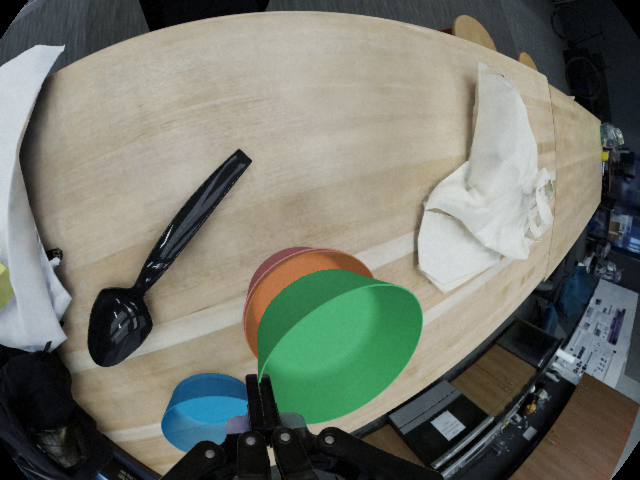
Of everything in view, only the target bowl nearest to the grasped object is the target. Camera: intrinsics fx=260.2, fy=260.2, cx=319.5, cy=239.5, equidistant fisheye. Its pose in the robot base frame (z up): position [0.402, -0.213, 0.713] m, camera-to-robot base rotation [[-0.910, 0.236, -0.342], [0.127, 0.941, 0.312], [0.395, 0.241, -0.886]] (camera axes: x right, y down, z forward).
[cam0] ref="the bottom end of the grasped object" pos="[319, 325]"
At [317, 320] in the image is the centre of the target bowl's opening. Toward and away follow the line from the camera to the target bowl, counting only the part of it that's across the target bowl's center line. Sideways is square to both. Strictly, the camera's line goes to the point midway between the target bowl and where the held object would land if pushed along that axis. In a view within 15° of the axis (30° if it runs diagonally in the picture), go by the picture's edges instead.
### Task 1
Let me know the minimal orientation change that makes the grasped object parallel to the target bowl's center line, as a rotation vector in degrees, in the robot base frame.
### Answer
[5, 2, 0]
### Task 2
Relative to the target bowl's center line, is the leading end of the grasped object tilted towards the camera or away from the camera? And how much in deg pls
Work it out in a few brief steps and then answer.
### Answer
If it were straight, the grasped object would be seen about 40° from end-on
It's seen about 46° from end-on
Its back end leans 46 - 40 = 6° away from the camera, so its leading end points towards the camera
Final answer: 6° towards
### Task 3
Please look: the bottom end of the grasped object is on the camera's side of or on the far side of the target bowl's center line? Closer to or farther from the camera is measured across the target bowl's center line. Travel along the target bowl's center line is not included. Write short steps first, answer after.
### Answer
Leading end at [319, 325], target bowl at [317, 320]
Gap along the axis ≈ 15.4 mm
Pushed straight in, it lands at [311, 316]
Its miss has a component of 7.1 px towards the camera
Scale that way ≈ 0.96 px/mm
Offset = 7.1 / 0.96 = 7.4 mm
Final answer: camera's side
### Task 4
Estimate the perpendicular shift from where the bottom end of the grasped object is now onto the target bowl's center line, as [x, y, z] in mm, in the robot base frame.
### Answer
[-4.5, 6.1, 0.0]
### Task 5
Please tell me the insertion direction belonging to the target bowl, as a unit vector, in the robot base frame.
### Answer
[0.00, 0.00, -1.00]
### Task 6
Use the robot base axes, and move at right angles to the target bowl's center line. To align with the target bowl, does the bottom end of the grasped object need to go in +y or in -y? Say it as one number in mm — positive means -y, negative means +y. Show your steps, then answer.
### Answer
Move right ≈ 1.8 mm, along [-0.92, -0.38, 0.00]
Move away from the camera ≈ 7.4 mm, along [-0.38, 0.92, 0.00]
y: 1.8 × -0.38 + 7.4 × 0.92 = 6.1 mm
Final answer: -6.1
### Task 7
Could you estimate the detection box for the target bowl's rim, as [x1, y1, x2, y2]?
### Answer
[246, 252, 376, 374]
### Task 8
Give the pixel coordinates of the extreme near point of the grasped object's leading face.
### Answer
[287, 284]
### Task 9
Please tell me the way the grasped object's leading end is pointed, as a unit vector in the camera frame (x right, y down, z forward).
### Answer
[-0.44, -0.32, 0.84]
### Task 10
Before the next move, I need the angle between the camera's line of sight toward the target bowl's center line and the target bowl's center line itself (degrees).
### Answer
39
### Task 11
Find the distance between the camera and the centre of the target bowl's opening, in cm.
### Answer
21.6 cm
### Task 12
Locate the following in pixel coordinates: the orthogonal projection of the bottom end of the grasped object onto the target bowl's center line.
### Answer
[325, 330]
